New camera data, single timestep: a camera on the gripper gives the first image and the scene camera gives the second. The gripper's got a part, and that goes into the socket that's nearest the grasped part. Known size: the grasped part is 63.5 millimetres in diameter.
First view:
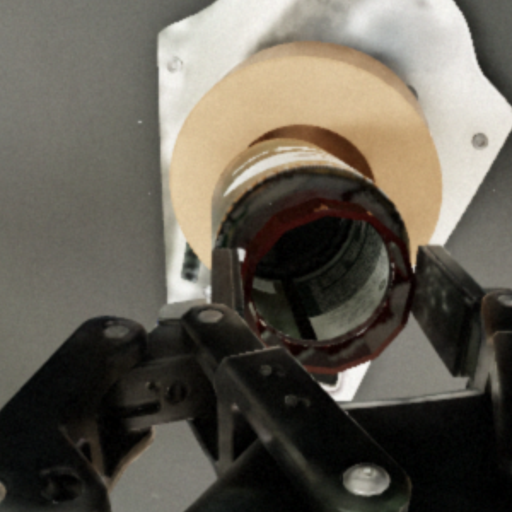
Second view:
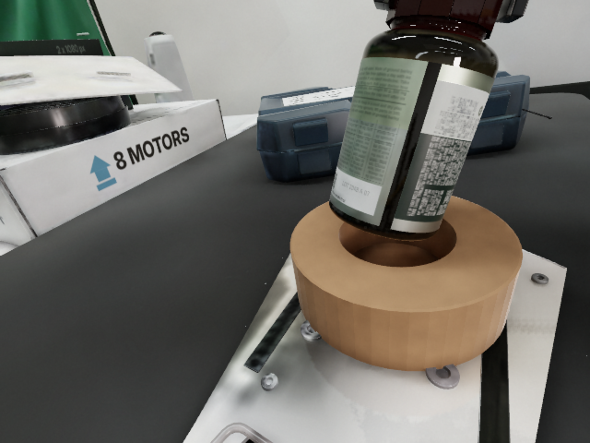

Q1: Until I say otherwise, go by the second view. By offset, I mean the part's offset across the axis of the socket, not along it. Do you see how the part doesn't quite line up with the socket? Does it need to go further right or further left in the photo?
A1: It needs to go further right.
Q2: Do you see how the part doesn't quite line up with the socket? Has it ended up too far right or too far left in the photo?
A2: It's ended up too far left.
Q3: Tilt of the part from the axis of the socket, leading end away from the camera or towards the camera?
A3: Towards
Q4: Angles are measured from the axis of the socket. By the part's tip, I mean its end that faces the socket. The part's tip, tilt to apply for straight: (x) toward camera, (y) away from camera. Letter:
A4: y
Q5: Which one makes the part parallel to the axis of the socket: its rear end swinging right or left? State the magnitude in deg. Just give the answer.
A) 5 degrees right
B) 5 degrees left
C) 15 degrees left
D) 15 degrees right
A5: C
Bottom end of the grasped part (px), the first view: [281, 207]
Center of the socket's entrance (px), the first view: [303, 194]
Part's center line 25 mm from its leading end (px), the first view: [289, 220]
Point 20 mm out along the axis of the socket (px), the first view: [298, 213]
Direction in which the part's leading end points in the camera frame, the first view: [-0.03, -0.12, 0.99]
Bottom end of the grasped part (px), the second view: [379, 219]
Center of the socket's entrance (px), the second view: [394, 232]
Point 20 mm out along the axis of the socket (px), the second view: [395, 202]
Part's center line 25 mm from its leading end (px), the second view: [392, 179]
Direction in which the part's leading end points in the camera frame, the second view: [-0.18, 0.91, 0.36]
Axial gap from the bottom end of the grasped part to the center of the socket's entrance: 9.9 mm
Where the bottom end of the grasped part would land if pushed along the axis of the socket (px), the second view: [379, 233]
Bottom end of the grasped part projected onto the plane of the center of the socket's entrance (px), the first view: [284, 198]
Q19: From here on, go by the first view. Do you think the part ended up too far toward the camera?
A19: No
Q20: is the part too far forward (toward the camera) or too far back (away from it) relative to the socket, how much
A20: too far back, 4.5 mm
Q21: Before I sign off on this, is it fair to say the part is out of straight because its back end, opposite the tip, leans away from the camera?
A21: No
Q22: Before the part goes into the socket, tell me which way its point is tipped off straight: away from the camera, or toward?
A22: Away
